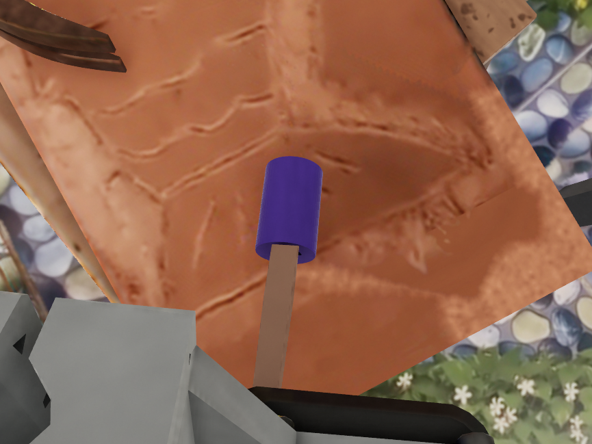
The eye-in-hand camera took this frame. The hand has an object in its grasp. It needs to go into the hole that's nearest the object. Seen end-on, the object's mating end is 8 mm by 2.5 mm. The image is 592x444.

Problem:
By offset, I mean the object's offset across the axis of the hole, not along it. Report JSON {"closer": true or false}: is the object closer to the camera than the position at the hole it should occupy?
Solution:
{"closer": true}
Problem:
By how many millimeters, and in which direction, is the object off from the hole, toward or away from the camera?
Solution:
8 mm toward the camera
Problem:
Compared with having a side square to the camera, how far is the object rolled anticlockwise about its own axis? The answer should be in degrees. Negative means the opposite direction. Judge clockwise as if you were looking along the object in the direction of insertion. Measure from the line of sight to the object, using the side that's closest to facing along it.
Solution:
18.8
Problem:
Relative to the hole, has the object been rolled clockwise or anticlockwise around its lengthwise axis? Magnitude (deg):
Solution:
5.8° clockwise
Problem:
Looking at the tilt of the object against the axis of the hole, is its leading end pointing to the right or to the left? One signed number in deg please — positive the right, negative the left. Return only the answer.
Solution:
1.1
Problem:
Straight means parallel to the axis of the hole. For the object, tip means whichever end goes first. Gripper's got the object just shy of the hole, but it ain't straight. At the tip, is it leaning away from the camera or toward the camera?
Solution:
Toward
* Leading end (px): (285, 245)
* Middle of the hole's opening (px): (285, 253)
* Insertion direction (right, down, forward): [0.09, -0.93, 0.37]
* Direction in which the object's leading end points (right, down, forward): [0.12, -0.97, 0.20]
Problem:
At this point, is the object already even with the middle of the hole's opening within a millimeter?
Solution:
Yes
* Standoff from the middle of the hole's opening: 1 mm
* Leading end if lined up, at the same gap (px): (285, 255)
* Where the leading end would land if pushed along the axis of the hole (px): (285, 242)
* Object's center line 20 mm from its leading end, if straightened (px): (277, 315)
